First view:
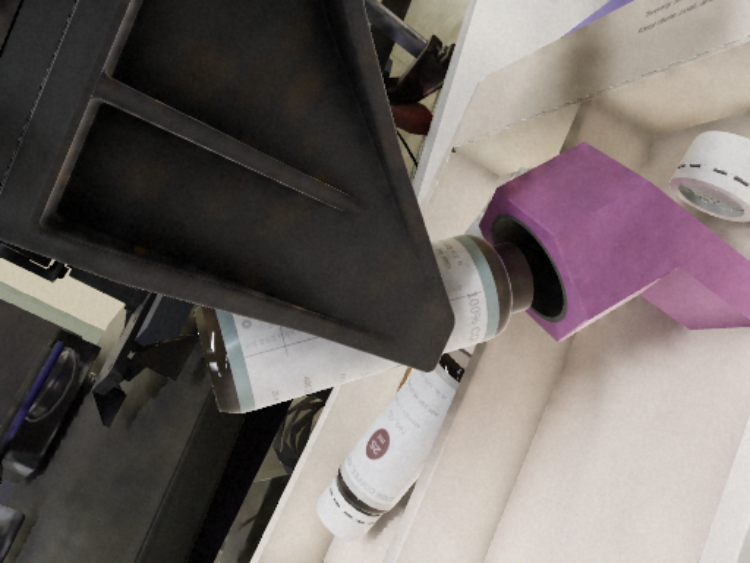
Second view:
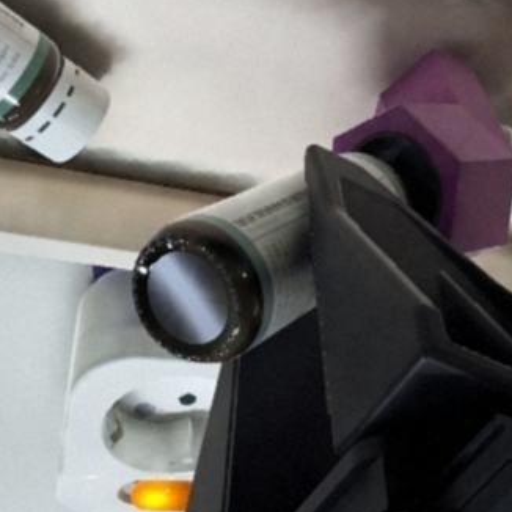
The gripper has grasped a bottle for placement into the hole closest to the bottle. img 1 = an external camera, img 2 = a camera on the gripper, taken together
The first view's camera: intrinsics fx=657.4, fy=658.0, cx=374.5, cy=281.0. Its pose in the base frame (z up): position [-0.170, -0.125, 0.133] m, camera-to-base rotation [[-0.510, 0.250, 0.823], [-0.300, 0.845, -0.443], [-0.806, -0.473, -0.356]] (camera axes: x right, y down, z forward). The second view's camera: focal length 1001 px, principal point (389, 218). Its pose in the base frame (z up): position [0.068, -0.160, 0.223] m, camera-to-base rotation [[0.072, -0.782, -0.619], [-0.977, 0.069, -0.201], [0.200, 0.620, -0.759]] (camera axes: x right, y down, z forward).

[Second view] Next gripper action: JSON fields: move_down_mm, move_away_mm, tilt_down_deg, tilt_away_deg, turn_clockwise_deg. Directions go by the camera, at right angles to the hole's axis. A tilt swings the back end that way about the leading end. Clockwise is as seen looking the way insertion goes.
{"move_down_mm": -0.7, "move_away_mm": -0.4, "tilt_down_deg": -10, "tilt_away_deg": 10, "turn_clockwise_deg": 0}
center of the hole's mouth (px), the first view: (527, 268)
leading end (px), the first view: (514, 276)
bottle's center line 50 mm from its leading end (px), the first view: (302, 334)
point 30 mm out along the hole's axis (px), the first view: (416, 331)
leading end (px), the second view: (377, 198)
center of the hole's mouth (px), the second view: (388, 194)
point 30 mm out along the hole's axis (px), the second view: (299, 203)
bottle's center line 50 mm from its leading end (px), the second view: (253, 263)
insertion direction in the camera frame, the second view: [0.58, -0.08, 0.81]
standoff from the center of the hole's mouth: 4 mm
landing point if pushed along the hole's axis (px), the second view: (387, 197)
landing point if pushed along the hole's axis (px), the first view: (528, 268)
